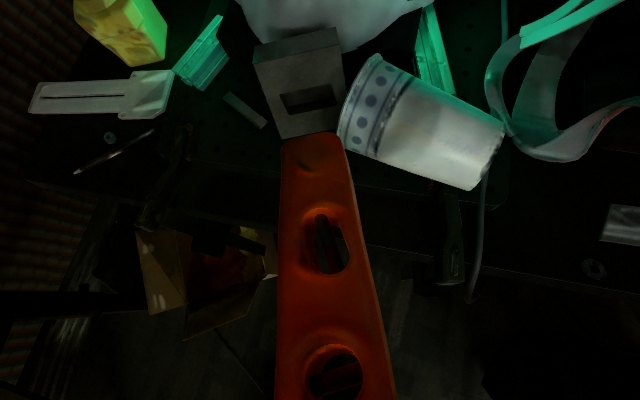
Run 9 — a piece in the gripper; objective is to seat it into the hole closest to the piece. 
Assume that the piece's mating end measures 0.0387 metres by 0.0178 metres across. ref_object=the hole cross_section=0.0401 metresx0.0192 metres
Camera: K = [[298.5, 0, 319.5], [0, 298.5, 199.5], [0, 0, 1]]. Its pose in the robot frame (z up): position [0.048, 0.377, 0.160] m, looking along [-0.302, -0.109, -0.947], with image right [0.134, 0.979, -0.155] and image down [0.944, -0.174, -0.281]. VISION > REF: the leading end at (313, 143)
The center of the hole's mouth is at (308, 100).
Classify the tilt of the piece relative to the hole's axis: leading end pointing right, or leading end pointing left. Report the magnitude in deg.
0°
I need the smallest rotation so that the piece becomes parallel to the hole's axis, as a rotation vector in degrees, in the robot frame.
[0, 0, 0]
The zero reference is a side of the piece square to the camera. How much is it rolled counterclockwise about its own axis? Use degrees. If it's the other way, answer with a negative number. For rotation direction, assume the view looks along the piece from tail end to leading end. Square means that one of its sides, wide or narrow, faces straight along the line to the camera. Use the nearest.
7
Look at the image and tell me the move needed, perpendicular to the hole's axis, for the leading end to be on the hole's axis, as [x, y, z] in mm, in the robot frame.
[-0.1, -0.7, 0.2]
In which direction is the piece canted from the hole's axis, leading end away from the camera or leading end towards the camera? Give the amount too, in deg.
0°
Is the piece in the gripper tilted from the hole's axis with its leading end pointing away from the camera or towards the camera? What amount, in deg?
0°
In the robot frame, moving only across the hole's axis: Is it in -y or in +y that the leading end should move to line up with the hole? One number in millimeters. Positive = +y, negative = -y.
-1
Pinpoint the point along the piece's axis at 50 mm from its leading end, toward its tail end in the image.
(319, 206)
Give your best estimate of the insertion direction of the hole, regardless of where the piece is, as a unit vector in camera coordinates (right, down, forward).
[-0.07, -0.78, 0.62]
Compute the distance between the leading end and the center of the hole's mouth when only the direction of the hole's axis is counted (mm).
49 mm
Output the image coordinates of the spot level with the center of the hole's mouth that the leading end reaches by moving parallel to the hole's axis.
(309, 100)
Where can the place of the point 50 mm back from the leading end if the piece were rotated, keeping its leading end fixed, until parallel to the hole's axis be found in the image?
(318, 206)
